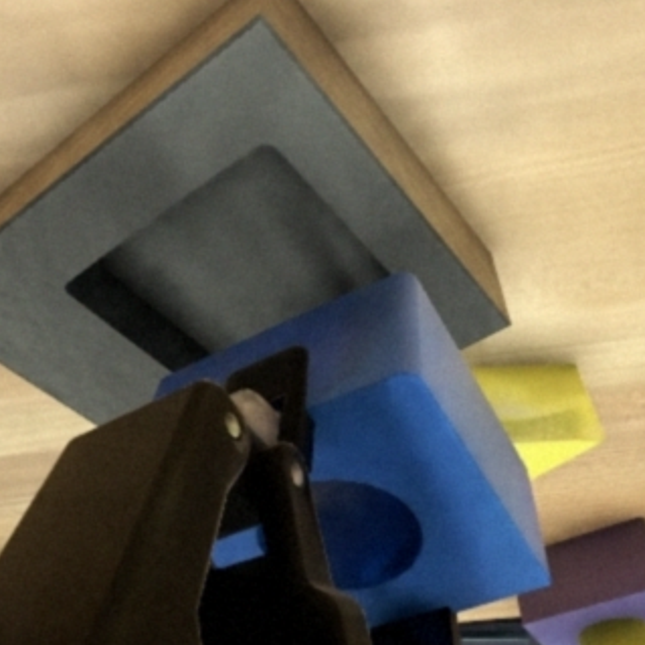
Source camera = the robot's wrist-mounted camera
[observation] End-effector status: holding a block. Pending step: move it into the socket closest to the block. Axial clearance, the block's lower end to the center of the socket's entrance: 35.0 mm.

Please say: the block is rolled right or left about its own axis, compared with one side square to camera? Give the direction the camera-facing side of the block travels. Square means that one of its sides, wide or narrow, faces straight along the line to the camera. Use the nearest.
Left
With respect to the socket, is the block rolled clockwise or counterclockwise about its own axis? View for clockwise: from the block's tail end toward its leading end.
Clockwise
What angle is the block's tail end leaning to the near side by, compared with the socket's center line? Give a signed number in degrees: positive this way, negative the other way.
8
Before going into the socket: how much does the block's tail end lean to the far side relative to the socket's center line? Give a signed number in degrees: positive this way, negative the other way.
-8
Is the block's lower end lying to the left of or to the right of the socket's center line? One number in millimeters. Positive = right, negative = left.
28
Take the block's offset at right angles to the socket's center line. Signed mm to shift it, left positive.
28 mm
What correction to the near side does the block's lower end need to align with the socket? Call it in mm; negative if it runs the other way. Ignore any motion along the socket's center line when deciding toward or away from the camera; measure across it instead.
11
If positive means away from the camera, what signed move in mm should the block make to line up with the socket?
-11 mm
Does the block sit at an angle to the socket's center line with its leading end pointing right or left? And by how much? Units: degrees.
4° right
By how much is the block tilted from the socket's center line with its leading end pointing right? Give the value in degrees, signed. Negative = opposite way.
4
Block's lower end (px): [347, 425]
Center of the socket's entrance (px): [252, 306]
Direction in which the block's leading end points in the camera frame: [0.05, -0.55, 0.83]
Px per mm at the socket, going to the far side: 2.5
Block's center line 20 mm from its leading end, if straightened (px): [348, 487]
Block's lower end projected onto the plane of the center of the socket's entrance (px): [344, 337]
